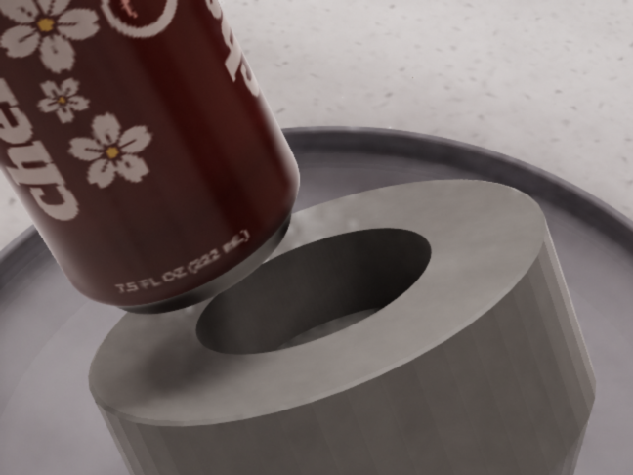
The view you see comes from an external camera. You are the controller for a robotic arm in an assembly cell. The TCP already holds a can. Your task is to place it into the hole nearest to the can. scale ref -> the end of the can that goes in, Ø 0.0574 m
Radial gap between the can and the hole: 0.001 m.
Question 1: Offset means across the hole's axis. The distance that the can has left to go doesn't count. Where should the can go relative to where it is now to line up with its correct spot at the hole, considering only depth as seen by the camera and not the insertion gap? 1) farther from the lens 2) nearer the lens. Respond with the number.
1
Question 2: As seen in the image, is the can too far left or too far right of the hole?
Too far left
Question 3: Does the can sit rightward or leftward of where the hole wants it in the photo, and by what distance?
Leftward, 20.9 mm
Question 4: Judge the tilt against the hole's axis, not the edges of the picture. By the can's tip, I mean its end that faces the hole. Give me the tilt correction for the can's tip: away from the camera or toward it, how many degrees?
Toward the camera, 9°
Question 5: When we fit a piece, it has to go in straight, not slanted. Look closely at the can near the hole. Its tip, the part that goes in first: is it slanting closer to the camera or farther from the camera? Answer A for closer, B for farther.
B
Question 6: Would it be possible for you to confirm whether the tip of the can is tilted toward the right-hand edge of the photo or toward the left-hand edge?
It is tilted toward the right-hand edge.
